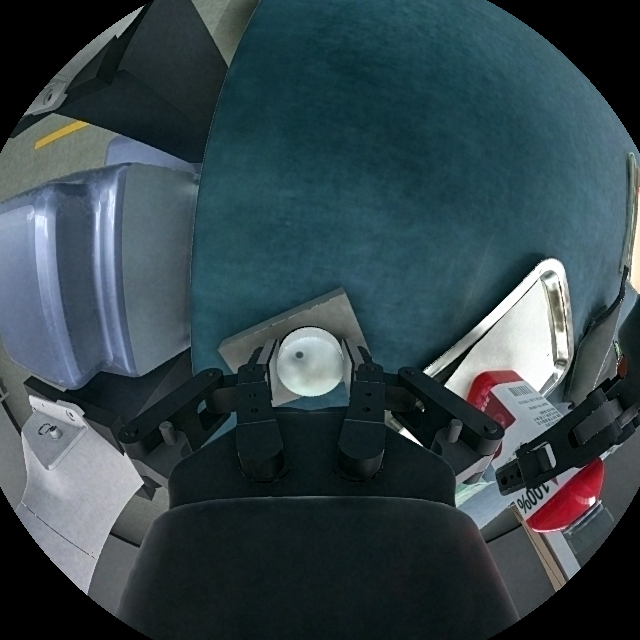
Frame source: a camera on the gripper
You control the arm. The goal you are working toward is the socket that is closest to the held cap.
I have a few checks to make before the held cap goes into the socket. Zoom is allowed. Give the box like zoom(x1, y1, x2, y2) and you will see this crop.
zoom(260, 300, 380, 420)
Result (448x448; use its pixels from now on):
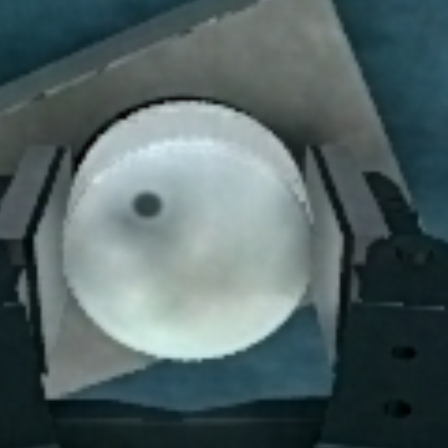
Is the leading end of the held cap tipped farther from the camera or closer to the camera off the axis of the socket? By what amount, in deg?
5° farther
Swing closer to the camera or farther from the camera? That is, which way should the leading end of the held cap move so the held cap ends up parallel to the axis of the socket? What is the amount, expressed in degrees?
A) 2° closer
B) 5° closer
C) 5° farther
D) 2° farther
B
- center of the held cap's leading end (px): (188, 210)
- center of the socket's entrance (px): (184, 204)
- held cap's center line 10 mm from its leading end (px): (188, 236)
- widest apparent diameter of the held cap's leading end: 234 px
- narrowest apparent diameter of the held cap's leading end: 210 px
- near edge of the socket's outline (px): (180, 96)
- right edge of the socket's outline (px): (301, 199)
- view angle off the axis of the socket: 30°
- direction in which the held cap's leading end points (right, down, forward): [-0.05, -0.30, 0.95]
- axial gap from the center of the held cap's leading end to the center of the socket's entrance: 0.3 cm
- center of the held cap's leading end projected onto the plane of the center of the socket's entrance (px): (187, 202)
